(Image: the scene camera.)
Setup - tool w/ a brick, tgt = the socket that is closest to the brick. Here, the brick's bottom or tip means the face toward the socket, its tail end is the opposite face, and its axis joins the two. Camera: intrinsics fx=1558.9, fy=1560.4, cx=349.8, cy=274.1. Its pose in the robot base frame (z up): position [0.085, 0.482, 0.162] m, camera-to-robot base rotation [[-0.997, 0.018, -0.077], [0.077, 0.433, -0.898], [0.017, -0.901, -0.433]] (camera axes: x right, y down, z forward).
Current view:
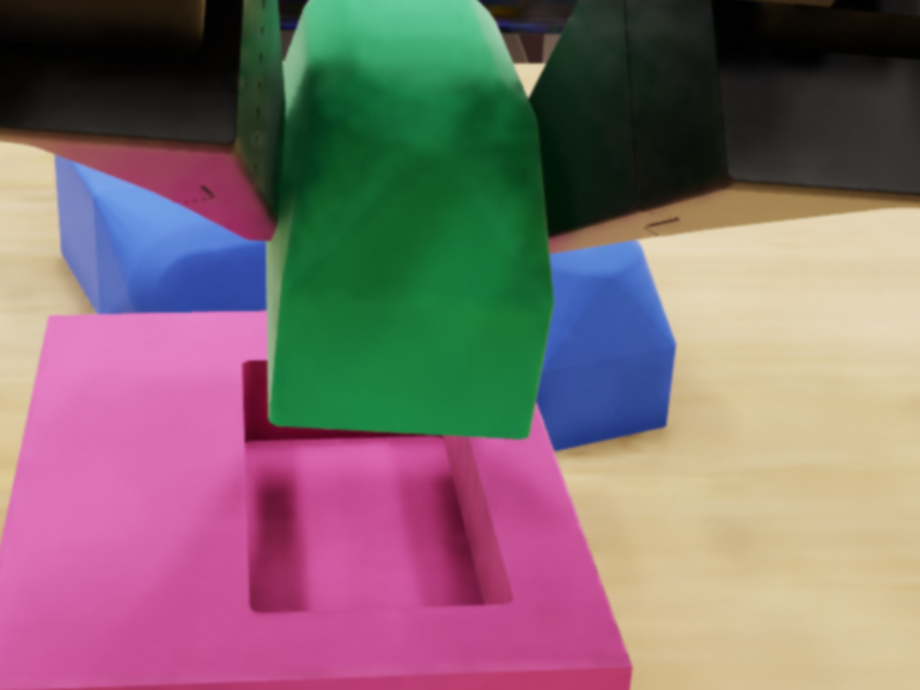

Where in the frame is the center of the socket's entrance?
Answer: (361, 467)
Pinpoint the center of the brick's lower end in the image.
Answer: (381, 303)
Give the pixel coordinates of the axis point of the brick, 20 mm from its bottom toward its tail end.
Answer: (398, 171)
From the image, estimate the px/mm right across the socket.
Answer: 6.8
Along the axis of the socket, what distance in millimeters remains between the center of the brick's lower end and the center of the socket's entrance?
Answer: 28.1 mm
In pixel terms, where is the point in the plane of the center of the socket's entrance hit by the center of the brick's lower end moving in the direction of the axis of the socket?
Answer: (376, 476)
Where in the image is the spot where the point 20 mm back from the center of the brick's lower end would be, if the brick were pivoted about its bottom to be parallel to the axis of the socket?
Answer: (385, 168)
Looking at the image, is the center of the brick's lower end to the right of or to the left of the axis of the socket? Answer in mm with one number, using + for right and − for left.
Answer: +2.2
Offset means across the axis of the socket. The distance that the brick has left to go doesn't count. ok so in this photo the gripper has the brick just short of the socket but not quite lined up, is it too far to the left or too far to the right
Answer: too far to the right
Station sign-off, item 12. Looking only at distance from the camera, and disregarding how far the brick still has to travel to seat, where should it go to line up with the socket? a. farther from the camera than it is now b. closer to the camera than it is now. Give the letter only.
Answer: a
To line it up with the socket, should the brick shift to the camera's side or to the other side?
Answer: the other side
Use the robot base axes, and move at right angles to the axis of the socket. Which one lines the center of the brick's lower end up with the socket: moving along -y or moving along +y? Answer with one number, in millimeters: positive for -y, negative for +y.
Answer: +2.7
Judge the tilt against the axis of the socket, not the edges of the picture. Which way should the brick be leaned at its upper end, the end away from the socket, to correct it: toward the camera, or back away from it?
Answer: Back away from it
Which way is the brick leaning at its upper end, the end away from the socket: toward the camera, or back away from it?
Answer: Toward the camera
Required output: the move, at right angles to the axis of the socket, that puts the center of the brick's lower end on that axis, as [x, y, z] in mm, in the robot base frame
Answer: [2.0, -2.7, 0.0]
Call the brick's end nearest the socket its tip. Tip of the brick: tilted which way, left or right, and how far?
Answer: 5° to the left
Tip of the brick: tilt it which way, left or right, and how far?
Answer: 5° to the right
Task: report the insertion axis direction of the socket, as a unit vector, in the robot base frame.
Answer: [0.00, 0.00, -1.00]
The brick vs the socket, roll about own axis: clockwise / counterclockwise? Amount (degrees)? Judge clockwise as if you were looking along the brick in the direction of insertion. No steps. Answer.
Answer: 1 deg clockwise
